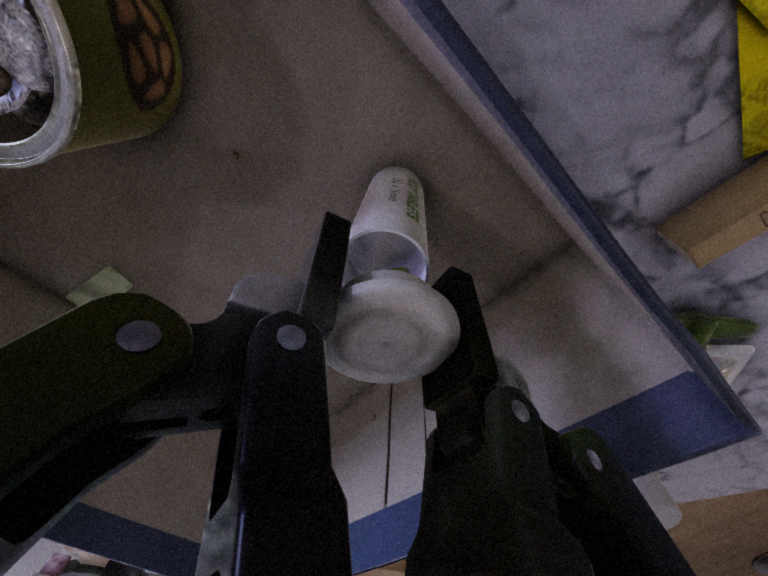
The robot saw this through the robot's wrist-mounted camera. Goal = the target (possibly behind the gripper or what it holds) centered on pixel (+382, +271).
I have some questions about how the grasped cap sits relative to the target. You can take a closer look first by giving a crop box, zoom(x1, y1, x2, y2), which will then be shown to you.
zoom(280, 160, 500, 380)
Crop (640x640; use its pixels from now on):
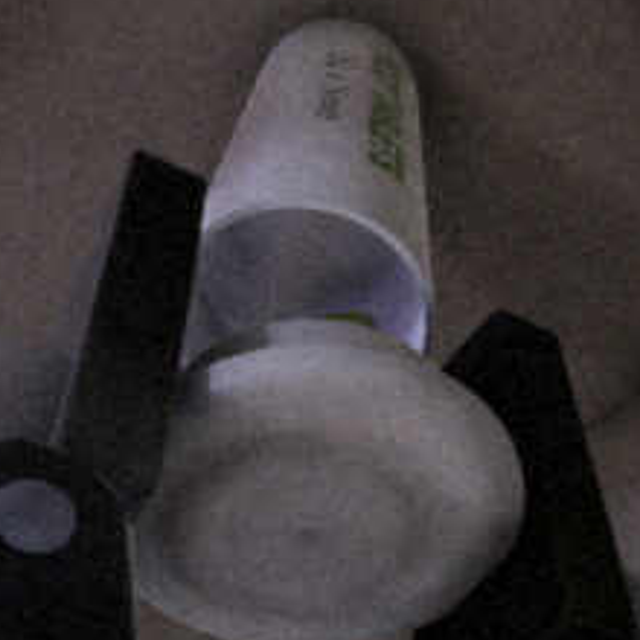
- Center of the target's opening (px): (298, 325)
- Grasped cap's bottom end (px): (309, 439)
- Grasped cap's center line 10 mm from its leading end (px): (312, 523)
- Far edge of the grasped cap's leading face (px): (291, 537)
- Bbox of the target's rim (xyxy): [173, 207, 426, 428]
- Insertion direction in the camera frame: [0.08, -0.54, 0.84]
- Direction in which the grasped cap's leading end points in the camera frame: [-0.02, -0.64, 0.77]
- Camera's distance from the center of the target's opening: 10.6 cm
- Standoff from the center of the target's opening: 21.4 mm
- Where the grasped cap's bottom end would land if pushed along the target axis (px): (323, 323)

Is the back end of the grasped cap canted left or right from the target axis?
Right

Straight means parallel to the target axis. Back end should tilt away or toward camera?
toward

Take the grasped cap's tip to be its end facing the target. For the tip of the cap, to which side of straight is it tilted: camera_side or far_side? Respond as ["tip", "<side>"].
["tip", "camera_side"]

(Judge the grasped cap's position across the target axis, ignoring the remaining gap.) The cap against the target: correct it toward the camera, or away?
away

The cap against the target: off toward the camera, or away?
toward the camera
